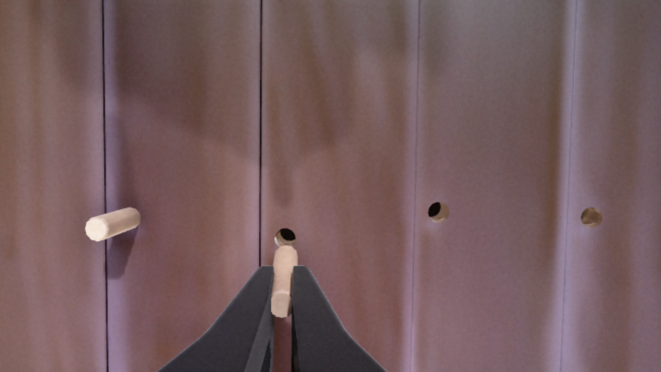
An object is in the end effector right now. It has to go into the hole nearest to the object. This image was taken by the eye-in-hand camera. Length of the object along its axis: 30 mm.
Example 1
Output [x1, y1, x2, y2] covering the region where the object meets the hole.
[240, 190, 360, 310]
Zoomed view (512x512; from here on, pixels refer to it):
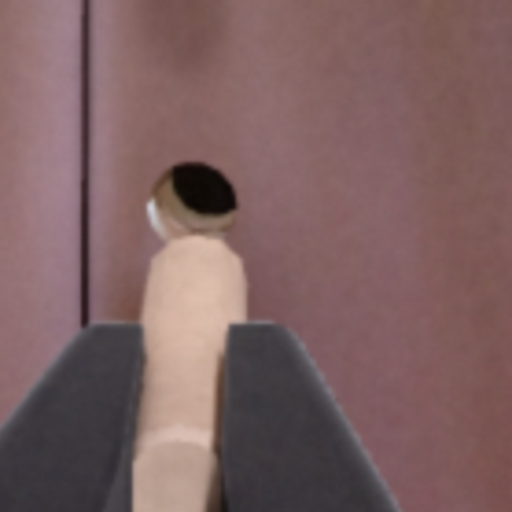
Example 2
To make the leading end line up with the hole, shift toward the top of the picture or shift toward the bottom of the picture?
up
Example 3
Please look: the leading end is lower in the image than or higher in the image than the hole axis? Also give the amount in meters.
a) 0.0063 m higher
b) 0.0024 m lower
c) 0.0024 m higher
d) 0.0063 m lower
b
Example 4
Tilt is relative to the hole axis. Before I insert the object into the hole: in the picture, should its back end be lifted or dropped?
Lifted
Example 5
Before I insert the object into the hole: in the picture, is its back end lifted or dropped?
Dropped
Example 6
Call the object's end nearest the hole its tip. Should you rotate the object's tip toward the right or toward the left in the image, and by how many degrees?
Toward the right, 4°
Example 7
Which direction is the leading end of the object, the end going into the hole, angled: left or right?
left
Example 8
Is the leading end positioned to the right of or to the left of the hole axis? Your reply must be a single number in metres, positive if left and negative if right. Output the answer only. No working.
-0.0013
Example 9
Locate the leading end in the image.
(196, 279)
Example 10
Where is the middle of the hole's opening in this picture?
(192, 206)
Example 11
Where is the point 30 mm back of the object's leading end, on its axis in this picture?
(177, 491)
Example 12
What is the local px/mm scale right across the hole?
16.4
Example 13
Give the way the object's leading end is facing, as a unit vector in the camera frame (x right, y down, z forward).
[-0.05, -0.18, 0.98]
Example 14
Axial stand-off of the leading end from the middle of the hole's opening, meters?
Can't tell exactly when looking along the axis: probably 0.0010 to 0.0160 m. A side view would help.
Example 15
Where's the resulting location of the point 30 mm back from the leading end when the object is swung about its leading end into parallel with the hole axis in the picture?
(125, 416)
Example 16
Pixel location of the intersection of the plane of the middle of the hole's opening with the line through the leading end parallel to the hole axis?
(214, 245)
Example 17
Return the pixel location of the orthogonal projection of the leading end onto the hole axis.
(172, 237)
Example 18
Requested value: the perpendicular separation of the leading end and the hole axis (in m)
0.0027 m
